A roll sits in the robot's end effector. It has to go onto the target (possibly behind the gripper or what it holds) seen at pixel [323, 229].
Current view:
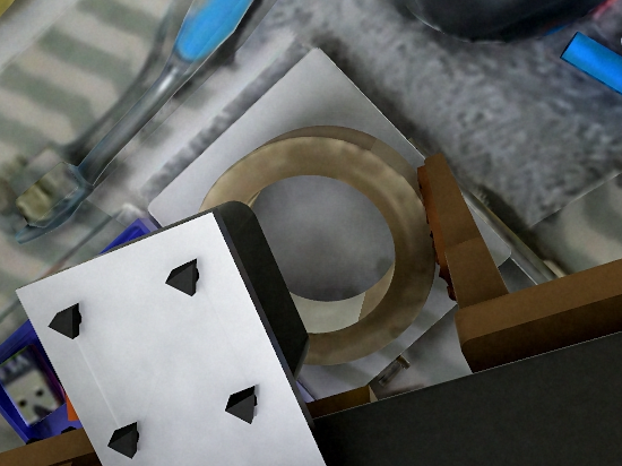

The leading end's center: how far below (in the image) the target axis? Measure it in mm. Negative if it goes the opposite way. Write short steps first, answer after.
Leading end at (322, 232), target at (323, 229)
Gap along the axis ≈ 14.9 mm
Pushed straight on, it lands at (325, 230)
Its miss has a component of 1.8 px down in the image
Scale that way ≈ 3.76 px/mm
Offset = 1.8 / 3.76 = 0.5 mm
Answer: 0.5
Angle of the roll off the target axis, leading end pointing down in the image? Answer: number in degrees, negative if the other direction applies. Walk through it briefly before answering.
Leading end at (322, 232)
10 mm back along its center line: (316, 243)
If it were straight, that would be at (320, 232)
The difference has a component of 11.0 px down in the image
At about 4.33 px/mm, that's 11.0 / 4.33 = 2.5 mm
Its back end leans asin(2.5 / 10) = 14° that way, so its leading end points up in the image
Answer: -14
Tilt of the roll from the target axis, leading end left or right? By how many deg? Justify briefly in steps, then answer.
Leading end at (322, 232)
10 mm back along its center line: (316, 243)
If it were straight, that would be at (320, 232)
The difference has a component of 4.8 px left
At about 4.33 px/mm, that's 4.8 / 4.33 = 1.1 mm
Its back end leans asin(1.1 / 10) = 6° that way, so its leading end points right
Answer: right, 6 deg
